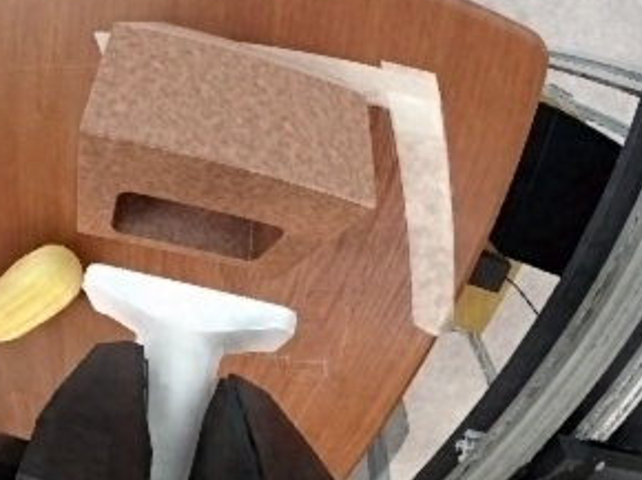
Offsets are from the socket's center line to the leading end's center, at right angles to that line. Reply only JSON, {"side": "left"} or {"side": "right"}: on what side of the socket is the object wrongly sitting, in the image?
{"side": "right"}
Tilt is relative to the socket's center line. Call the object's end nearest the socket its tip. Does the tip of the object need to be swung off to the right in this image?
No.
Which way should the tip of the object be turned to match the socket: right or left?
Left
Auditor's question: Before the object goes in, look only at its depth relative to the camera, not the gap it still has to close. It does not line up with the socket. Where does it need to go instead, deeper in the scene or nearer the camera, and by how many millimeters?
Deeper in the scene, 29 mm
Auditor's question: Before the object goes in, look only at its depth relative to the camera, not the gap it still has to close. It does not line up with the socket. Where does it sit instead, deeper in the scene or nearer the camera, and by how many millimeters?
Nearer the camera, 29 mm
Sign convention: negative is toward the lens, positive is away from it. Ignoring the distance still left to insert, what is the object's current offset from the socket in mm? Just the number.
-29
